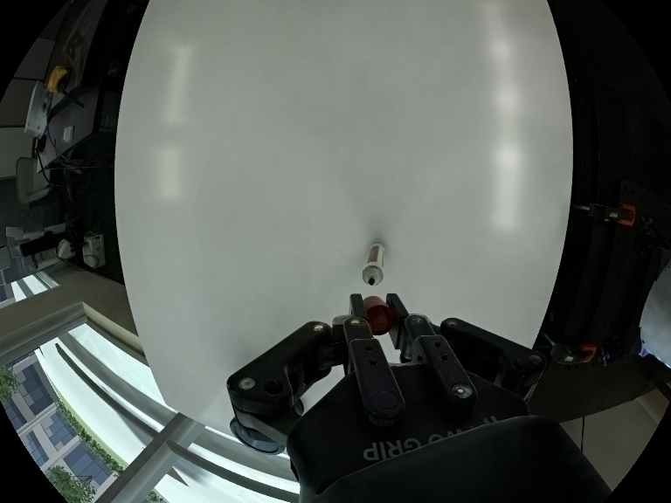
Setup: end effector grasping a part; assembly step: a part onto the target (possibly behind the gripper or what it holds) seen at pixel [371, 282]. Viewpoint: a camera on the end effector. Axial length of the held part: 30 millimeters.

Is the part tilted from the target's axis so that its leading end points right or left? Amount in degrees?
Left, 11 degrees

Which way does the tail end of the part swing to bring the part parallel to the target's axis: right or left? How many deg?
Left, 11 degrees

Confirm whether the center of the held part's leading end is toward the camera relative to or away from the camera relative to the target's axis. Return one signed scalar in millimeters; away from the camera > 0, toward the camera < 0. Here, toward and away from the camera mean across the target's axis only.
+10

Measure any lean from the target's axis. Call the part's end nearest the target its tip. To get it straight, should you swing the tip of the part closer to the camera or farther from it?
closer

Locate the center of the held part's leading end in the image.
[372, 308]

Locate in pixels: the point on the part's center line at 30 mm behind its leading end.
[380, 323]

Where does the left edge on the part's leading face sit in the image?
[359, 306]

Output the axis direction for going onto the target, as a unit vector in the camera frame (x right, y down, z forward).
[0.20, -0.23, 0.95]

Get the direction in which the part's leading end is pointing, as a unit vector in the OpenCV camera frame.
[-0.01, -0.07, 1.00]

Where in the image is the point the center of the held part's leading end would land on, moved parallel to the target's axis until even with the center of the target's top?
[374, 296]

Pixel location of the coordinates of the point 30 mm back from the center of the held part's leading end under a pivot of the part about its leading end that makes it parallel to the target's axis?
[368, 330]
